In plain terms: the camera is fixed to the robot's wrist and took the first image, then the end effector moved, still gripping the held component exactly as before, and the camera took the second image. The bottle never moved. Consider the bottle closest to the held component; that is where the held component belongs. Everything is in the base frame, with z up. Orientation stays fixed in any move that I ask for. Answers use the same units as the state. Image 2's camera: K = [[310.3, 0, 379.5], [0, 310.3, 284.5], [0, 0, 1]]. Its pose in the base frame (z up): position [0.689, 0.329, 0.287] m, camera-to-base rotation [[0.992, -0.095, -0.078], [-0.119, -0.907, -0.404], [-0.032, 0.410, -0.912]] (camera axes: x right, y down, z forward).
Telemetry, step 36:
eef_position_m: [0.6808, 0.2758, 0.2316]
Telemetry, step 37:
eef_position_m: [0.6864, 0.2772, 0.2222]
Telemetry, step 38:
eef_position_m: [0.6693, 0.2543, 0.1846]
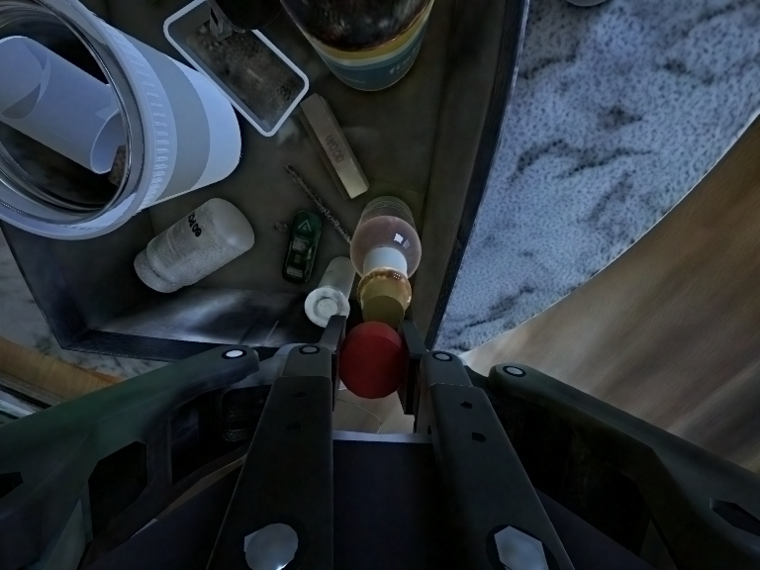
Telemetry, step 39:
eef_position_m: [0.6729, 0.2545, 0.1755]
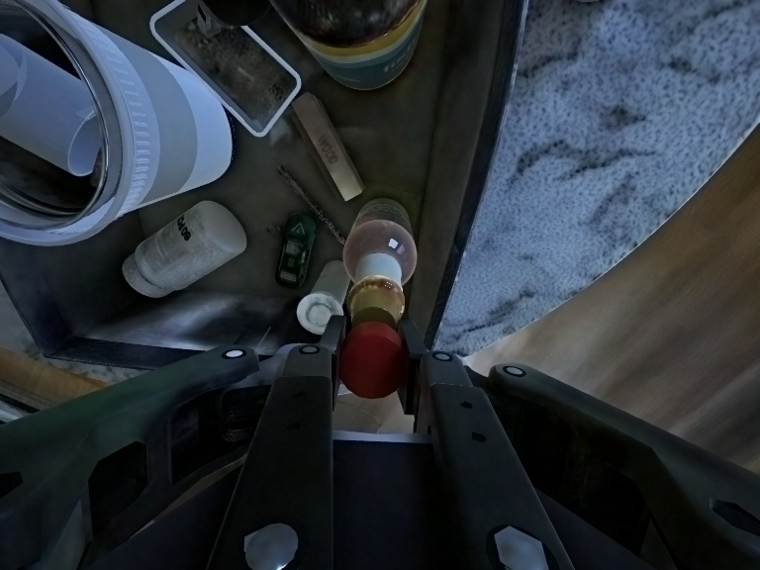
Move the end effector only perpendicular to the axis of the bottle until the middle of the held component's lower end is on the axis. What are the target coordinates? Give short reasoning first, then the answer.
Now at [0.6729, 0.2545, 0.1755]
Move by [0.0007, 0.0059, 0.0000]
x: 0.6729 + 0.0007 = 0.6736
y: 0.2545 + 0.0059 = 0.2604
z: 0.1755 + 0.0000 = 0.1755
So: [0.6736, 0.2604, 0.1755]
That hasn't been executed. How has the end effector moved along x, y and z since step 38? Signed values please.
[0.0036, 0.0002, -0.0091]
